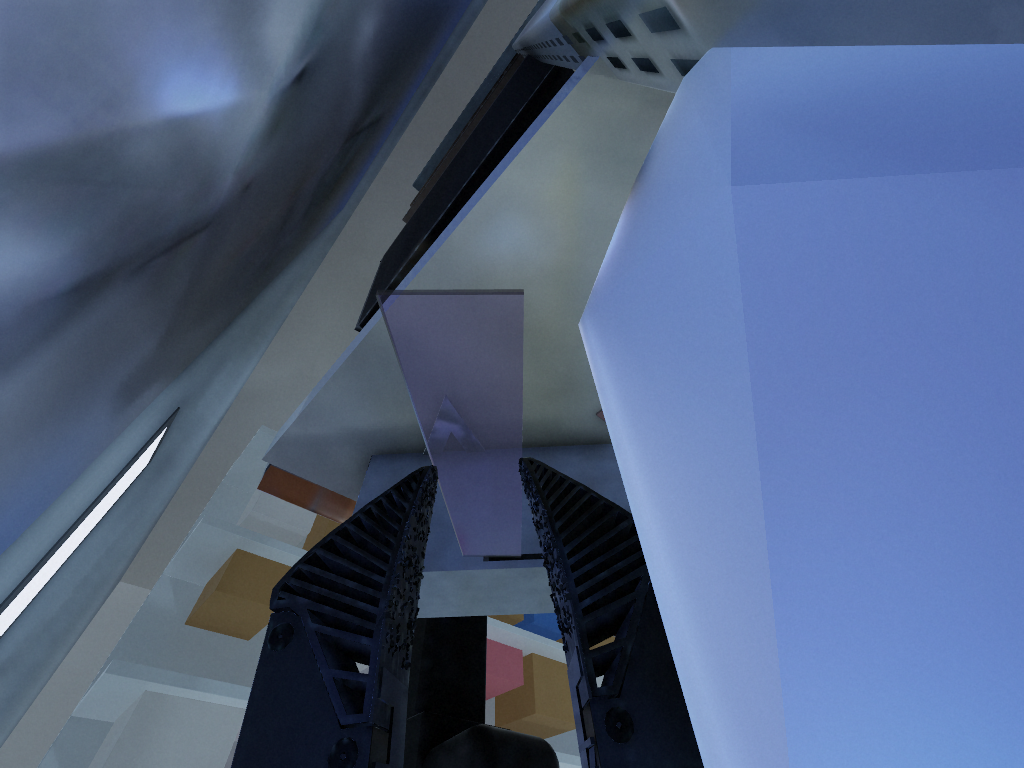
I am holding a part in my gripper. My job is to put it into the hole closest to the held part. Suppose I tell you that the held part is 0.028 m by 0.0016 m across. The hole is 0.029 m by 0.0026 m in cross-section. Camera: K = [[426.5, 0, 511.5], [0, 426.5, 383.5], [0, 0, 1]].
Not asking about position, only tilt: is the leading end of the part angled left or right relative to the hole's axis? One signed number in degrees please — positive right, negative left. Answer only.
-0.6
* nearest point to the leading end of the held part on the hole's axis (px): (517, 553)
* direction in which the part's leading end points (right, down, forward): [0.01, 0.63, 0.78]

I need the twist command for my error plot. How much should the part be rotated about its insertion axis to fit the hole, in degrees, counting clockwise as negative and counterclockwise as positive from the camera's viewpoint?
1.9°

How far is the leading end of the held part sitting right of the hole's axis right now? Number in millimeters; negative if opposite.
-12.3

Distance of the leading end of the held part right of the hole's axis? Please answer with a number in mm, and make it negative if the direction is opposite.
-12.3
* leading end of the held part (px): (492, 555)
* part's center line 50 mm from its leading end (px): (485, 515)

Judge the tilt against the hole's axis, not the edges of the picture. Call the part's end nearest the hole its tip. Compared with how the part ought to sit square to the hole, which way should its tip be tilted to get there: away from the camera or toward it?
Toward it

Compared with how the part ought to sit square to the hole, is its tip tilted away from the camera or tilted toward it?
Away from the camera
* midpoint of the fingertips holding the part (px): (476, 450)
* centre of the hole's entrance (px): (517, 557)
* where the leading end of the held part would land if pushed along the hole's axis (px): (492, 558)

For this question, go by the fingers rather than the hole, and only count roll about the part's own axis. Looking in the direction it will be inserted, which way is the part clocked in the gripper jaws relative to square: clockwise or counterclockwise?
Clockwise
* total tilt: 13.4 degrees
